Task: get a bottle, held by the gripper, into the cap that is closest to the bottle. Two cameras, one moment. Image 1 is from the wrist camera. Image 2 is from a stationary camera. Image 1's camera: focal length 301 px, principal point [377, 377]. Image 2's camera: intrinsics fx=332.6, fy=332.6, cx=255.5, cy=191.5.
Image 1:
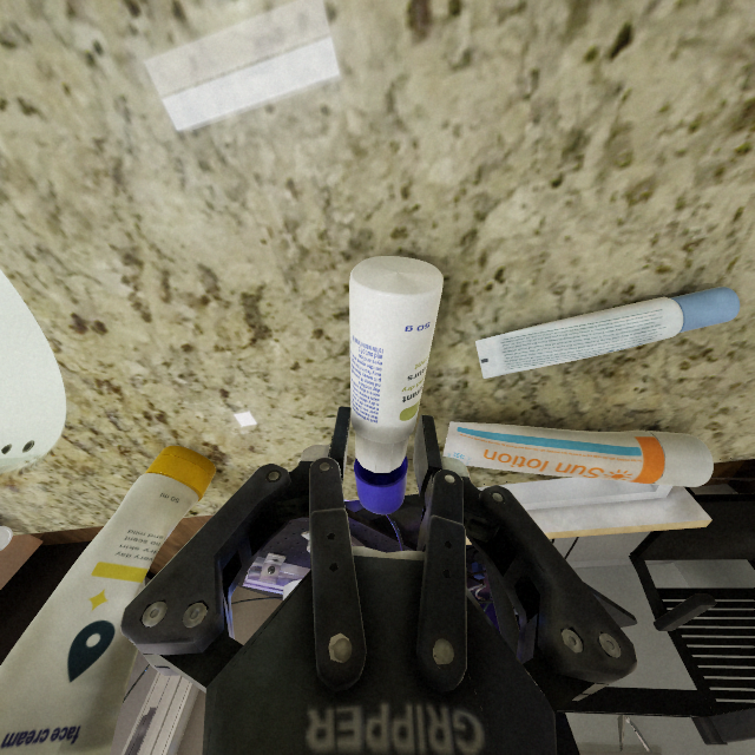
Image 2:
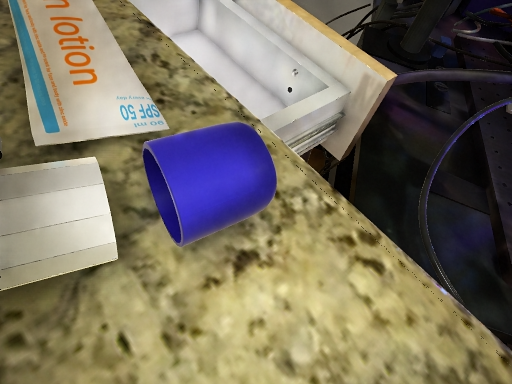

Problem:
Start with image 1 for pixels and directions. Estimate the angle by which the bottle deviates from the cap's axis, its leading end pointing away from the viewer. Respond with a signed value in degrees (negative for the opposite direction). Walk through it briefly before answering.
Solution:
If it were straight, the bottle would be seen about 40° from end-on
It's seen about 34° from end-on
Its back end leans 40 - 34 = 6° toward the viewer, so its leading end points away from the viewer
=> +6
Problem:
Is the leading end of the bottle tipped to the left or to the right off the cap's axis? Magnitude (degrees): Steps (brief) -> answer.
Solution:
Leading end at [380, 450]
50 mm back along its center line: [385, 396]
If it were straight, that would be at [378, 389]
The difference has a component of 6.8 px to the right
At about 1.86 px/mm, that's 6.8 / 1.86 = 3.7 mm
Its back end leans asin(3.7 / 50) = 4° that way, so its leading end points to the left
=> 4 degrees left
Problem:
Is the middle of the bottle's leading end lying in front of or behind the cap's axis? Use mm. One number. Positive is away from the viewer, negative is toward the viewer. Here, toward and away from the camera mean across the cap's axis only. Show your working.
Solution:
Image 1: leading end at [380, 450], cap at [381, 463]
Image 2: leading end at [106, 209], cap at [161, 196]
Let g be the gap along the axis, d the offset away from image 1's camera, and s the offset to the right in image 1
s ≈ -0.3 mm
In image 1 it looks 8.1 mm out along the axis: 0.61 g + 0.79 d = 8.1
In image 2 it looks 16.9 mm out along the axis: 0.99 g + 0.13 d + 0.1 s = 16.9
Solving: g = 17.5 mm, d = -3.3 mm
=> -3.3
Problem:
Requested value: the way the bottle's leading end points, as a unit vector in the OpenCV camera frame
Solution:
[-0.05, 0.74, 0.67]
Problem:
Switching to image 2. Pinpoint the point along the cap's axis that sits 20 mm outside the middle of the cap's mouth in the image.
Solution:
[100, 217]
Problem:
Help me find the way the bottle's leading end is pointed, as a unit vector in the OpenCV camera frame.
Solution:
[0.87, -0.20, 0.46]
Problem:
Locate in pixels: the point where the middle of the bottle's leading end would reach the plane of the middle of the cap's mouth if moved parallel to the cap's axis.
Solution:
[161, 191]
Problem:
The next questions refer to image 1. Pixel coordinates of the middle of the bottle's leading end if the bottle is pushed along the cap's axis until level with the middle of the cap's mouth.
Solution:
[380, 467]
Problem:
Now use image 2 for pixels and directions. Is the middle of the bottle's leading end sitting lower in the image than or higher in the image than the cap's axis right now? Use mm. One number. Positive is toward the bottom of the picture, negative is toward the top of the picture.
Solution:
-1.8
